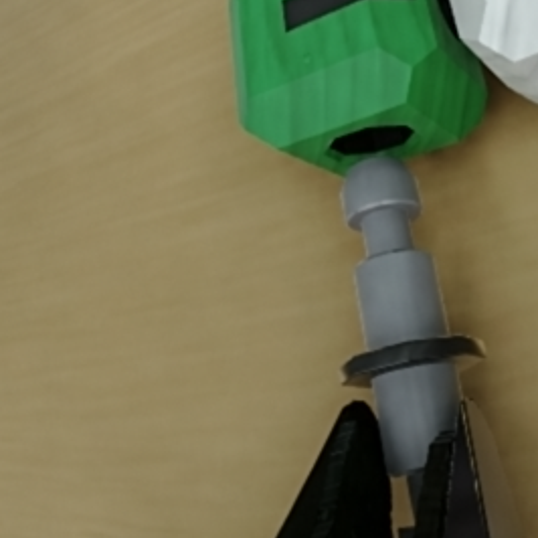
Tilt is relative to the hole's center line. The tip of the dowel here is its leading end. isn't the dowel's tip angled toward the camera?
no
